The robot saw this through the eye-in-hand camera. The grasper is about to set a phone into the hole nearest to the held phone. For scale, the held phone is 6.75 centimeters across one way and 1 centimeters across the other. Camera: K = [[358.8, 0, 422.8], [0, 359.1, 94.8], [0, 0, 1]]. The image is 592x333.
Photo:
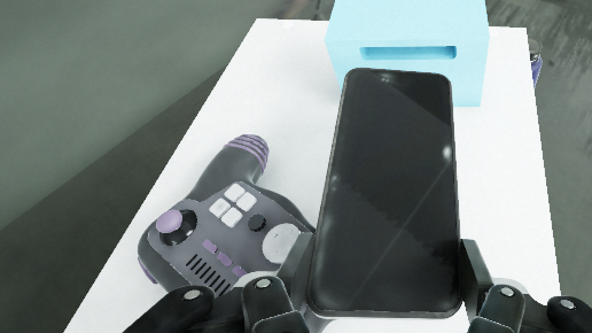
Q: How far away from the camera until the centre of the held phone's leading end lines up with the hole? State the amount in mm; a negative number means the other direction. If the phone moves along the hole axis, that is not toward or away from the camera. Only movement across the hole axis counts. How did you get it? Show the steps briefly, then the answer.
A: Leading end at [399, 74], hole at [408, 53]
Gap along the axis ≈ 33.1 mm
Pushed straight in, it lands at [402, 39]
Its miss has a component of 12.9 px toward the camera
Scale that way ≈ 1.03 px/mm
Offset = 12.9 / 1.03 = 12.5 mm
Final answer: 12.5

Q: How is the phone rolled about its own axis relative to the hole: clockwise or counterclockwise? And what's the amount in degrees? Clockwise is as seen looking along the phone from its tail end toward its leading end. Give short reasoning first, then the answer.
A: Across its leading end, its midline runs from [354, 70] to [442, 77]
Matched to the hole, that would run from [355, 75] to [443, 73]
So it's rolled about 8° clockwise
Final answer: clockwise, 8°

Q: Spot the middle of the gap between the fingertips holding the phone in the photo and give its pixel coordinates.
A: [388, 250]

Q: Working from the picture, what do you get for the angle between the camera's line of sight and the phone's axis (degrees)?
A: 48°

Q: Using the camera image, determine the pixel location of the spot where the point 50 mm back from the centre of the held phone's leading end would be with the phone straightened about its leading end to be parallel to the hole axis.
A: [393, 139]
